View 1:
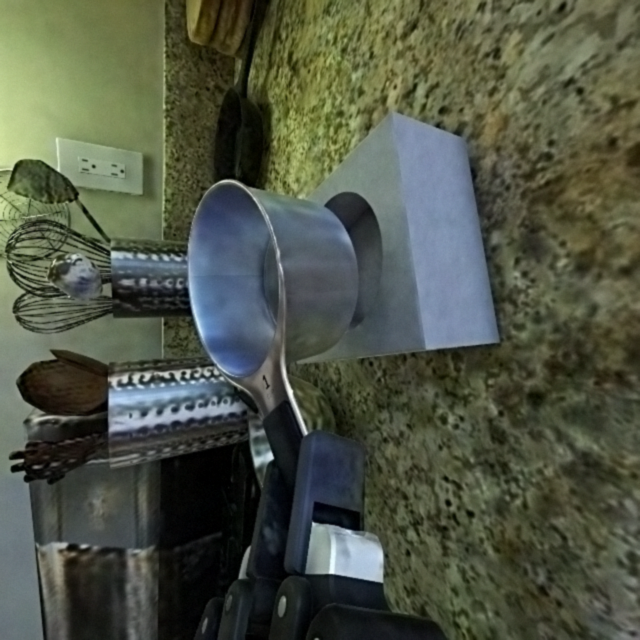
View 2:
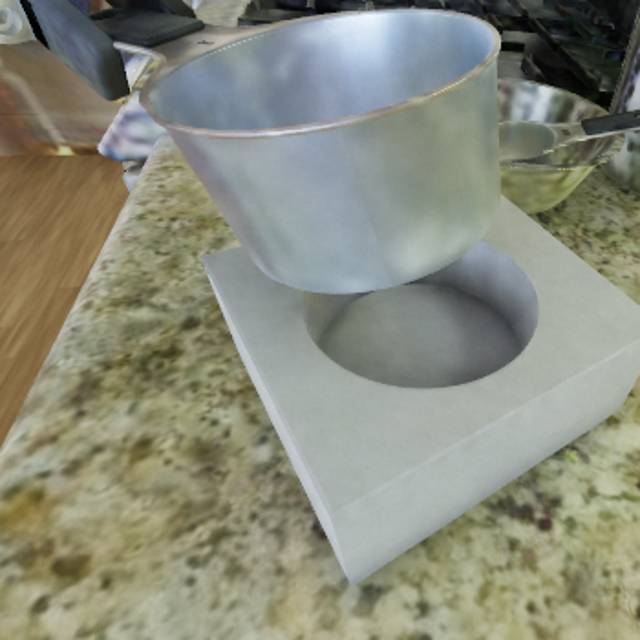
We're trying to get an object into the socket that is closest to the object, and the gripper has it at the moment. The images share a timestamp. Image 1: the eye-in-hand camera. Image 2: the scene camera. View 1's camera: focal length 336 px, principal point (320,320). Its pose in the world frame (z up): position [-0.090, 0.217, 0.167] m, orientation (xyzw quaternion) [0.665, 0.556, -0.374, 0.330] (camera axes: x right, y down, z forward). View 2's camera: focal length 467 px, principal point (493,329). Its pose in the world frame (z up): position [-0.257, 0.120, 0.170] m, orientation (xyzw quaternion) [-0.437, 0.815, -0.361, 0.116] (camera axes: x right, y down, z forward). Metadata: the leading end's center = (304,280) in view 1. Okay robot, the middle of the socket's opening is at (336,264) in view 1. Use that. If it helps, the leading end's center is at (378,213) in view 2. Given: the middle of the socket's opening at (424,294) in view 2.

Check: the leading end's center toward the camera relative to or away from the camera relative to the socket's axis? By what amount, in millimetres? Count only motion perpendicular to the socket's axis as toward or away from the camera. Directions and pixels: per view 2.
7.4 mm away
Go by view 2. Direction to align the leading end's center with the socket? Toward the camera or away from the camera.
toward
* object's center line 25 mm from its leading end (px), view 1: (264,282)
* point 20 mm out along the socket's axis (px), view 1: (307,262)
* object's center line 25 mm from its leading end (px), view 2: (354,138)
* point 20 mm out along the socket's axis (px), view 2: (426,250)
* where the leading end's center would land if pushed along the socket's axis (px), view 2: (382,281)
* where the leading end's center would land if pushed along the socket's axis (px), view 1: (348,282)
